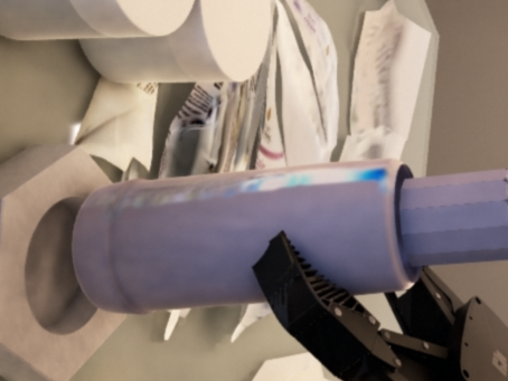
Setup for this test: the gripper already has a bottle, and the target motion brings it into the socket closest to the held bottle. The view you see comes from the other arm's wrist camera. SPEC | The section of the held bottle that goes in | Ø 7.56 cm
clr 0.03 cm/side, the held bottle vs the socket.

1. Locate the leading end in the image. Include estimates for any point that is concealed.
(106, 248)
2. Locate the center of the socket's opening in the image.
(71, 265)
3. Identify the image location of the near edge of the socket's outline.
(25, 262)
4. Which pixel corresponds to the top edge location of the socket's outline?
(79, 196)
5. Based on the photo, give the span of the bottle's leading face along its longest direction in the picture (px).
119
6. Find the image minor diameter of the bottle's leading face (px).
69
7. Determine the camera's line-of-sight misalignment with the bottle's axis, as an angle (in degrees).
56
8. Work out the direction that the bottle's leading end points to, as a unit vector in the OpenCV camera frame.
[-0.95, 0.11, 0.29]
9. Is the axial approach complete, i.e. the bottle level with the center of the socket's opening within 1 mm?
no
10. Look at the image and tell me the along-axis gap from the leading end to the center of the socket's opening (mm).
11
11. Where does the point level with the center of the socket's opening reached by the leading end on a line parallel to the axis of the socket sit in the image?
(90, 247)
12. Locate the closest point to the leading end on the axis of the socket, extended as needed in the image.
(88, 266)
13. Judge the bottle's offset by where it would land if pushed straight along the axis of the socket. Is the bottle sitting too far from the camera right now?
Yes
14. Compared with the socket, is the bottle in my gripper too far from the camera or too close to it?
It's too far from the camera.
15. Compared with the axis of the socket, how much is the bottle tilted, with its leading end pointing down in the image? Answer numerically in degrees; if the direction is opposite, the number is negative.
7
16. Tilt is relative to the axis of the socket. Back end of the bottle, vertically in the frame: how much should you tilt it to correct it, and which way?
7°, down
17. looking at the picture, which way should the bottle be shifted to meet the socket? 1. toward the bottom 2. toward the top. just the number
1
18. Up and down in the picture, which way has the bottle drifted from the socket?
Up
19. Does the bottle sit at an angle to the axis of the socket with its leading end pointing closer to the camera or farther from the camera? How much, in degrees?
0°
